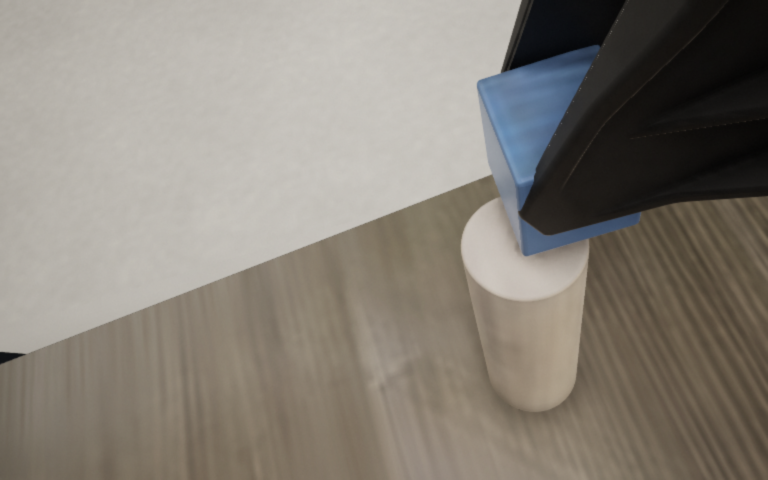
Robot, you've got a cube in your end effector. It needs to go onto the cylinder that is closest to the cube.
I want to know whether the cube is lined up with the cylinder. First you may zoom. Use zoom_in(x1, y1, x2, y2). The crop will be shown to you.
zoom_in(360, 50, 680, 370)
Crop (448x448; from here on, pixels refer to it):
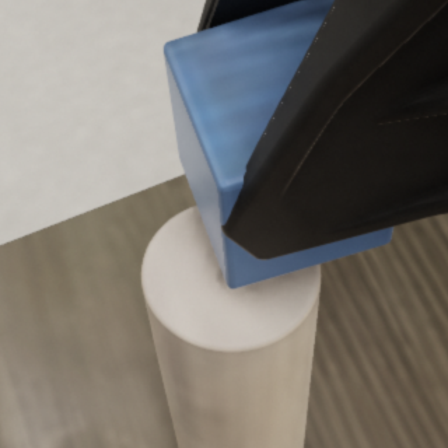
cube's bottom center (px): (279, 197)
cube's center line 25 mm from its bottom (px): (278, 101)
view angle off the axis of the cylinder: 29.7 degrees
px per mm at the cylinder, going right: 6.1
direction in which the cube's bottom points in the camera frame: [0.22, 0.50, 0.83]
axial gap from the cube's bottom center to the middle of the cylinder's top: 2.6 mm
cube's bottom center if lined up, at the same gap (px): (228, 262)
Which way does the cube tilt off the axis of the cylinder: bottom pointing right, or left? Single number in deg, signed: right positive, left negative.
0.9
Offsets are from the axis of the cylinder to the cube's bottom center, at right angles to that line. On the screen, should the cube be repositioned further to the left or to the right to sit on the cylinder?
It should be repositioned further to the left.
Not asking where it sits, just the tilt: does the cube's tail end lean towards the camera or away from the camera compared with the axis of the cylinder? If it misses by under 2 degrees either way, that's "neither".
neither
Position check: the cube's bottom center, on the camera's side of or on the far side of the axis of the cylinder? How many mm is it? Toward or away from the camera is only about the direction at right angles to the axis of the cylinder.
far side, 12.6 mm
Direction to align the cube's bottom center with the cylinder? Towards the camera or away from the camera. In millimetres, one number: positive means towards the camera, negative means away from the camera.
12.6
